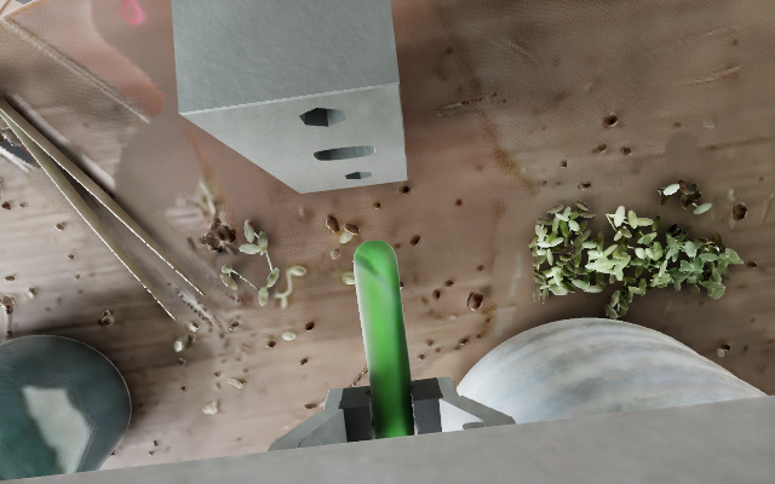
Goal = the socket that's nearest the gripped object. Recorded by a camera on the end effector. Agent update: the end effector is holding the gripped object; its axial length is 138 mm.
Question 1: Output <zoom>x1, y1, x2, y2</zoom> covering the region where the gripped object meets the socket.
<zoom>140, 70, 460, 390</zoom>
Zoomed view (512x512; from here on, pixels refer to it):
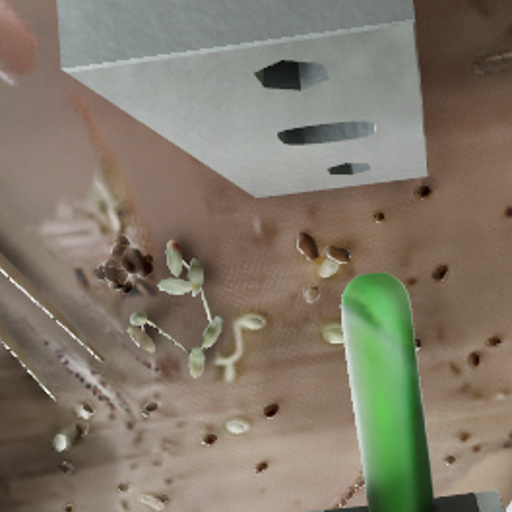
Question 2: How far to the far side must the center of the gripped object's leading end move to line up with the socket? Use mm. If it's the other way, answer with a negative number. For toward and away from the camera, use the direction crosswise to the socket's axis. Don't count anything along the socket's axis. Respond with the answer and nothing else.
-5
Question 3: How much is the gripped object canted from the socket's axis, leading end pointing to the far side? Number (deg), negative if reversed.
0.5
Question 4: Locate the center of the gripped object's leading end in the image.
(371, 273)
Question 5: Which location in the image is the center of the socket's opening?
(327, 133)
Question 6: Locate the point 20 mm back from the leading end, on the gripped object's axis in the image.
(381, 364)
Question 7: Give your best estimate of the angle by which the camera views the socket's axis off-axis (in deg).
72.2
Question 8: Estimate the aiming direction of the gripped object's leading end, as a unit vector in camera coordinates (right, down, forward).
[-0.11, -0.99, 0.09]
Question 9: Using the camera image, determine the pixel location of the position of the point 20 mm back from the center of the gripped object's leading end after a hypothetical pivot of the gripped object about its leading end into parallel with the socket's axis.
(381, 364)
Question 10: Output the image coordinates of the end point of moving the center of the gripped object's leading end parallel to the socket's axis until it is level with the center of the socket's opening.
(357, 137)
